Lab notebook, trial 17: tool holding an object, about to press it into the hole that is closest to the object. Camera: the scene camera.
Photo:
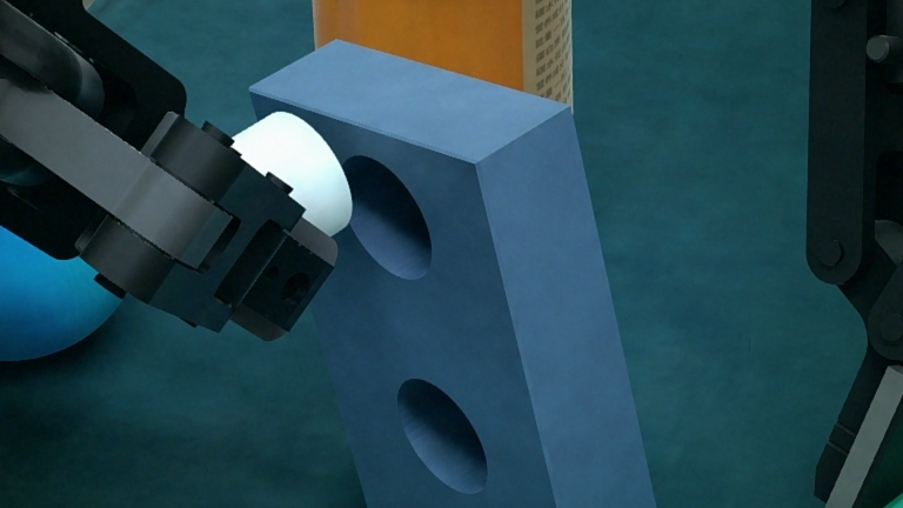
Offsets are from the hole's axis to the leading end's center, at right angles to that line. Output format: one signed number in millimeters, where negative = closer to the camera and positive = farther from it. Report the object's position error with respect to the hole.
4
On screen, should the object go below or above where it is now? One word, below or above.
below
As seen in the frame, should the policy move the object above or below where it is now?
Below
